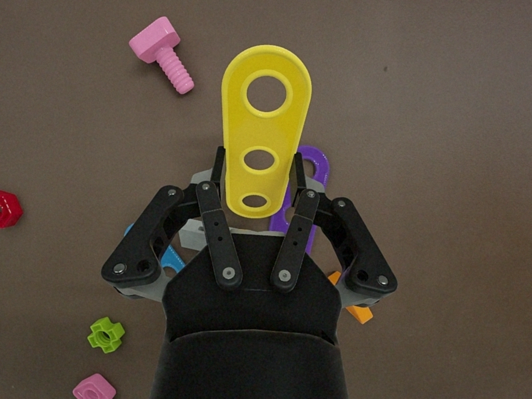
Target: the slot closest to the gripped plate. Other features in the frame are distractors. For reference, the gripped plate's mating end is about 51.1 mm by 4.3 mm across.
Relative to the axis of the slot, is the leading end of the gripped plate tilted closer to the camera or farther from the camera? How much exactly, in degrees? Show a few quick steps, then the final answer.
Leading end at [252, 216]
50 mm back along its center line: [256, 184]
If it were straight, that would be at [256, 175]
The difference has a component of 7.7 px closer to the camera
At about 0.66 px/mm, that's 7.7 / 0.66 = 11.7 mm
Its back end leans asin(11.7 / 50) = 14° that way, so its leading end points farther from the camera
Answer: 14 degrees farther
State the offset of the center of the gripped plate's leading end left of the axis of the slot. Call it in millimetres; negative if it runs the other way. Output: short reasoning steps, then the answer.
Leading end at [252, 216], slot at [221, 232]
Gap along the axis ≈ 28.1 mm
Pushed straight in, it lands at [251, 235]
Its miss has a component of 29.4 px right
Scale that way ≈ 0.93 px/mm
Offset = 29.4 / 0.93 = 31.6 mm
Answer: -31.6
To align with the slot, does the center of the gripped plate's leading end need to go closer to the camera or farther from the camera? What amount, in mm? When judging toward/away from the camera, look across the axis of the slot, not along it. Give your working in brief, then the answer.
Leading end at [252, 216], slot at [221, 232]
Gap along the axis ≈ 28.1 mm
Pushed straight in, it lands at [251, 235]
Its miss has a component of 2.1 px closer to the camera
Scale that way ≈ 0.69 px/mm
Offset = 2.1 / 0.69 = 3.0 mm
Answer: 3.0 mm farther
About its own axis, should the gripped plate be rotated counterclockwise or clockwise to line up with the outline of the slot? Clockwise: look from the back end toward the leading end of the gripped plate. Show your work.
Across its leading end, its midline runs from [244, 216] to [261, 217]
Matched to the slot, that would run from [244, 214] to [261, 218]
So it's rolled about 12° counterclockwise
Answer: Clockwise
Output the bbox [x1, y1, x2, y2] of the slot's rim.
[197, 226, 246, 240]
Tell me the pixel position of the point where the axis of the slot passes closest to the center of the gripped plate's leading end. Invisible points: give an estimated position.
[221, 213]
